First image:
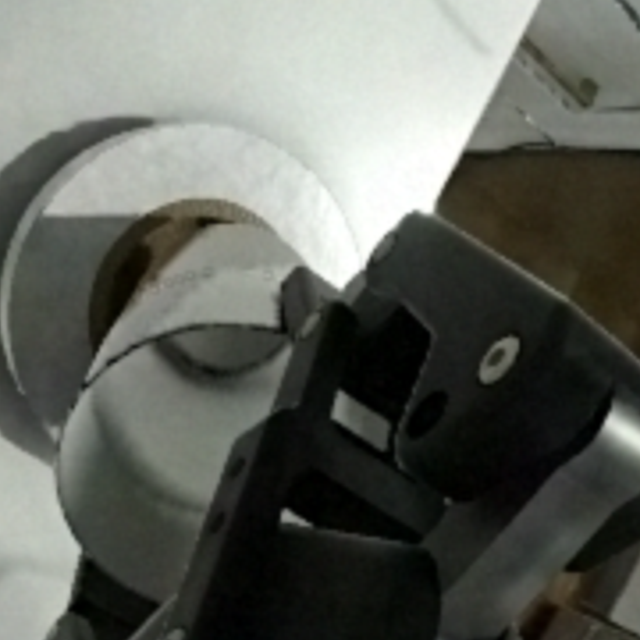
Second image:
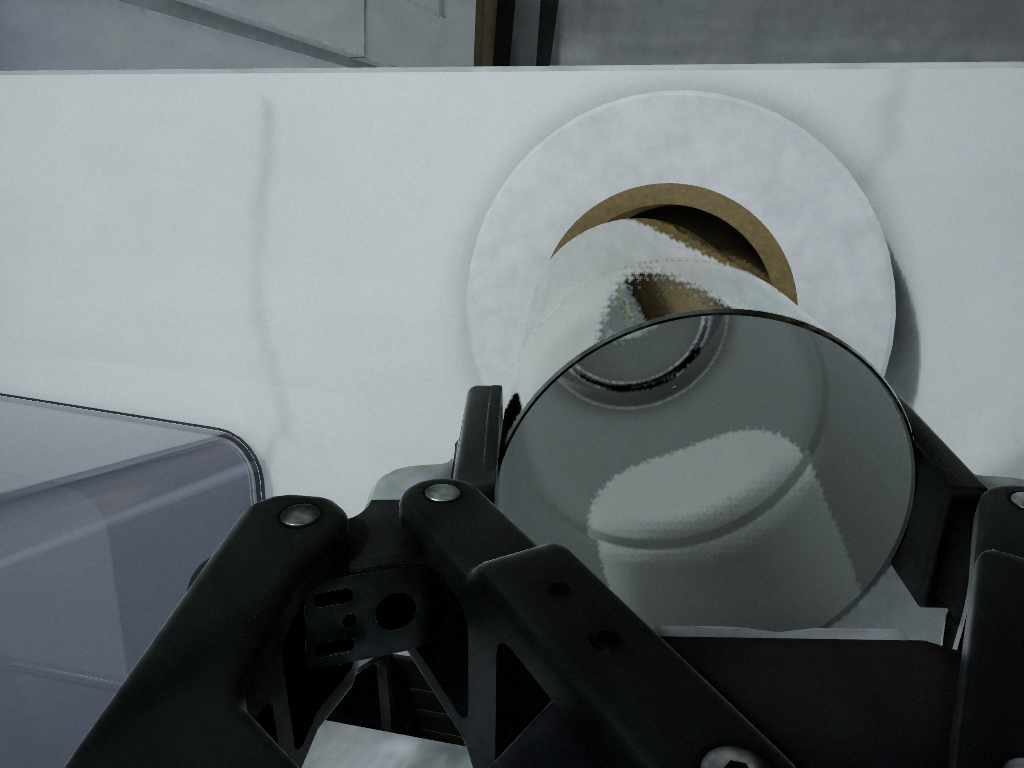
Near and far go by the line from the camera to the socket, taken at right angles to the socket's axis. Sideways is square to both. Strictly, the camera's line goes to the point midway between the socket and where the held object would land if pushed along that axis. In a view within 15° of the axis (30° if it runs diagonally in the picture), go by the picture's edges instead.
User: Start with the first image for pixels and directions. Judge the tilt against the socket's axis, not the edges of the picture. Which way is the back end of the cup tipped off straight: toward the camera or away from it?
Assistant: The back end is tipped toward the camera.
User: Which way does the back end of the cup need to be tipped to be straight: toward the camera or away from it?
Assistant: The back end needs to be tipped away from the camera.
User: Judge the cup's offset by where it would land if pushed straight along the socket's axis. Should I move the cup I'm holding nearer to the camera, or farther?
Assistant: I should move it nearer.
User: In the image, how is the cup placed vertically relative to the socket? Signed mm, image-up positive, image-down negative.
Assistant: +5.8 mm
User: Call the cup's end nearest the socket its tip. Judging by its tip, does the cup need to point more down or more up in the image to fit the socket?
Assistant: down
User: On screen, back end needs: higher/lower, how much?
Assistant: Higher, 20.1°
